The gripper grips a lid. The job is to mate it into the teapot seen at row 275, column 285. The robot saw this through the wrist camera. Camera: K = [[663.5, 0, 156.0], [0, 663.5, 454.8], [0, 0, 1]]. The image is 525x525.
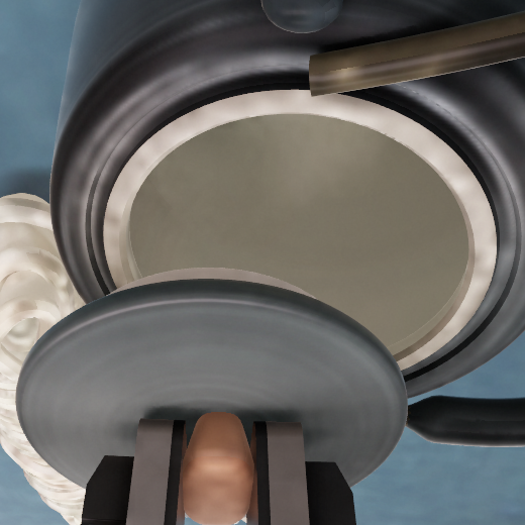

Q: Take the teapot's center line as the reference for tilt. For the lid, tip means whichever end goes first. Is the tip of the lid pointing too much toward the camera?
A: No

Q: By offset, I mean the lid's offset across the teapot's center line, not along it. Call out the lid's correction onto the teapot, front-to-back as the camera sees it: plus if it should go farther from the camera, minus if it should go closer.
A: -15.0 mm

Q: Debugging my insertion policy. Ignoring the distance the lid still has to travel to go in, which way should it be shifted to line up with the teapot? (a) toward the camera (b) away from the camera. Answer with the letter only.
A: a

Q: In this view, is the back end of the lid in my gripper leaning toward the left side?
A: No

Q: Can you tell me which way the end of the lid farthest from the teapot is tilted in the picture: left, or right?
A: Right

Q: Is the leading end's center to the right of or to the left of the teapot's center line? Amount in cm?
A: left, 0.88 cm
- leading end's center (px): (208, 373)
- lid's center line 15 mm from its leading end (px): (205, 447)
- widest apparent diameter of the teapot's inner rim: 349 px
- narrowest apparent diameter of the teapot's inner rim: 261 px
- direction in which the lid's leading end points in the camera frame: [0.07, -0.85, 0.52]
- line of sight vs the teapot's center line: 44°
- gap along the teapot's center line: 1.06 cm
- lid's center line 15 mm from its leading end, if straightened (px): (190, 447)
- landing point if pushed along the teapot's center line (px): (219, 326)
